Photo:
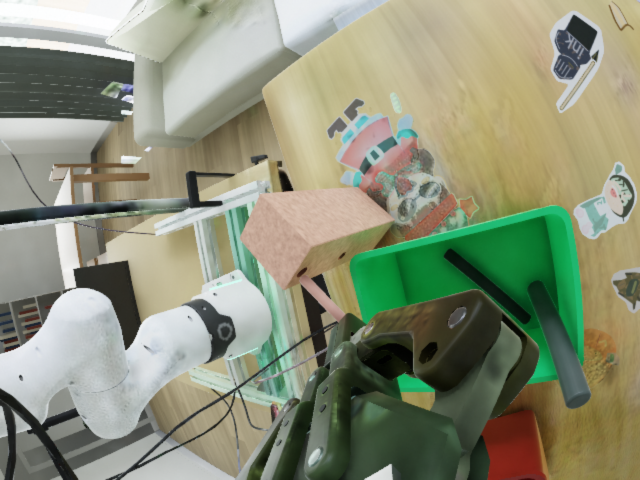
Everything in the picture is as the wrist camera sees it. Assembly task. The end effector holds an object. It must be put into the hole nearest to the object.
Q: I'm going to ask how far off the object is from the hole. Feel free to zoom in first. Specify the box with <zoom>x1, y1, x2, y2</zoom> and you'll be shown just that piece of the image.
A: <zoom>270, 250, 370, 350</zoom>
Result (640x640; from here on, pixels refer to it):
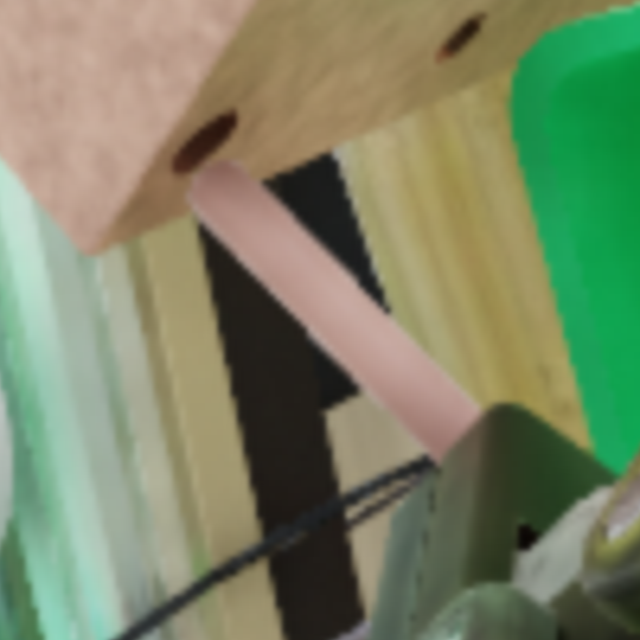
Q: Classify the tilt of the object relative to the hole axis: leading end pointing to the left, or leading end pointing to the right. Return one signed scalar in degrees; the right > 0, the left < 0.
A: -1
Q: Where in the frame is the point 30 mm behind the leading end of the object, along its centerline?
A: (434, 411)
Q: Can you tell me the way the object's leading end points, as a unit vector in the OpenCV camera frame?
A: [-0.68, -0.65, 0.35]
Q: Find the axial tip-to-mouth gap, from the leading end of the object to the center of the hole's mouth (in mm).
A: 2.6 mm
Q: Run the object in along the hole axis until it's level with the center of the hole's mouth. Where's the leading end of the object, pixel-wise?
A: (185, 153)
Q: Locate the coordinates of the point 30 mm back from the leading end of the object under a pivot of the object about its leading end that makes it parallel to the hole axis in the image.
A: (430, 415)
